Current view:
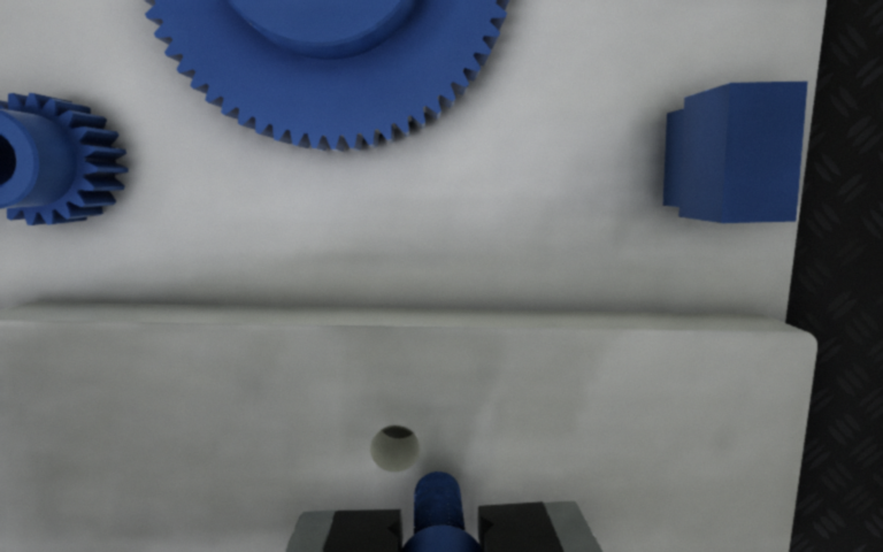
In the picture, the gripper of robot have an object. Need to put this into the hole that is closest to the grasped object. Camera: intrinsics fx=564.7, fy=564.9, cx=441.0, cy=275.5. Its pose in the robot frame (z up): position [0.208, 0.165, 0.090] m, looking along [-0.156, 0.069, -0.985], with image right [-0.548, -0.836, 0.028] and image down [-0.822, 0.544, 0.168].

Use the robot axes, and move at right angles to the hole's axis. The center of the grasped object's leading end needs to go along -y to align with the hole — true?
no
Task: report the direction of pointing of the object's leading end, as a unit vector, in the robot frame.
[0.00, 0.01, -1.00]
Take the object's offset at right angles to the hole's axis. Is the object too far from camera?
Yes
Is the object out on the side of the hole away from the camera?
Yes
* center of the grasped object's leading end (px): (437, 491)
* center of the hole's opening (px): (395, 449)
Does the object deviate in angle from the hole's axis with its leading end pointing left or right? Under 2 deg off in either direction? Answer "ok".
ok
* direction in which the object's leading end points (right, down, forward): [-0.04, -0.16, 0.99]
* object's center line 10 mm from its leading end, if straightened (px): (438, 524)
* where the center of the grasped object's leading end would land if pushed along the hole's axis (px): (436, 482)
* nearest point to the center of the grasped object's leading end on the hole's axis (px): (394, 457)
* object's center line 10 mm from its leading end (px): (439, 524)
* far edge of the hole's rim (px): (394, 471)
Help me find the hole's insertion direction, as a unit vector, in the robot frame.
[0.00, 0.00, -1.00]
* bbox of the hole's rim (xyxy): [371, 426, 419, 471]
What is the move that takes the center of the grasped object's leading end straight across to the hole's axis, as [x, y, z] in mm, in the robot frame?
[9.7, 2.7, 0.0]
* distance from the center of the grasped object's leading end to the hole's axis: 10 mm
